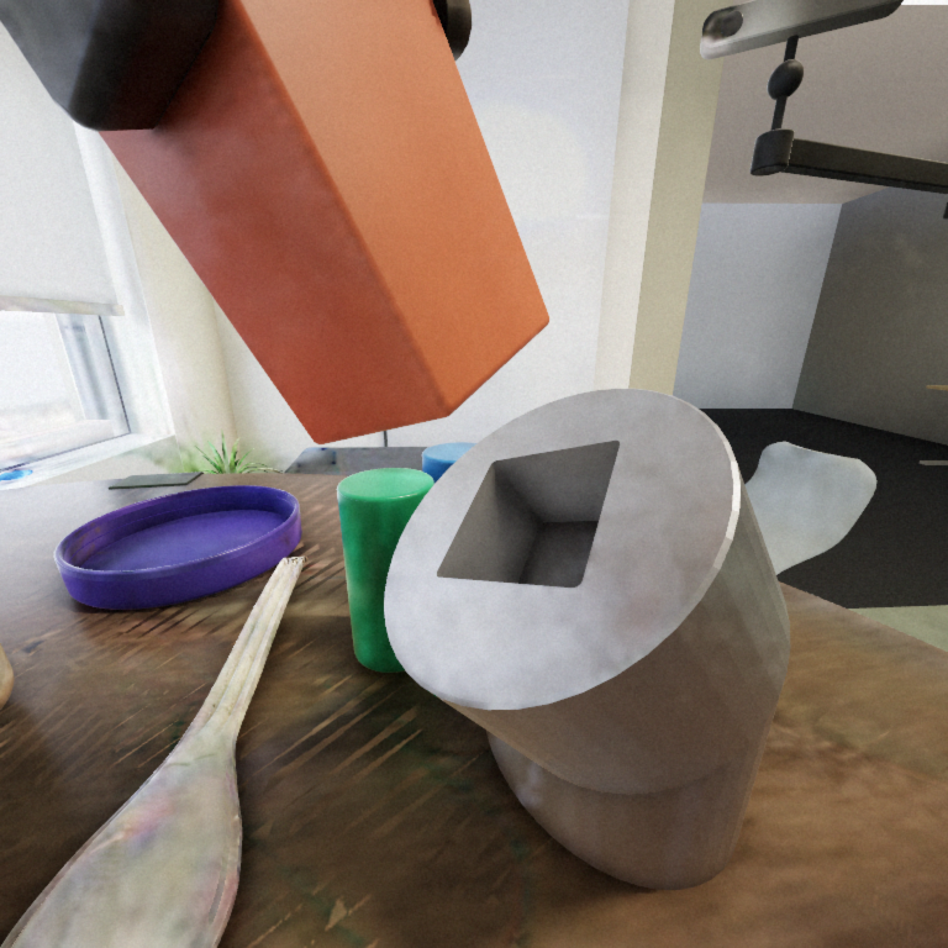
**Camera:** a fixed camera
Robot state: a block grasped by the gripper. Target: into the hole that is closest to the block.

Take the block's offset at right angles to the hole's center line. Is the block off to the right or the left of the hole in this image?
The right

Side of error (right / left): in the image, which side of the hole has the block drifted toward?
Right

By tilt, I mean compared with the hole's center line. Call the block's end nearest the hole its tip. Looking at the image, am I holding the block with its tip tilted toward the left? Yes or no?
Yes

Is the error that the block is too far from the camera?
No

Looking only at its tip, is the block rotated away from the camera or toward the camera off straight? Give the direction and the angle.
Toward the camera, 6°

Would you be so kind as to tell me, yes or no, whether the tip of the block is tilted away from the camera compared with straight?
No
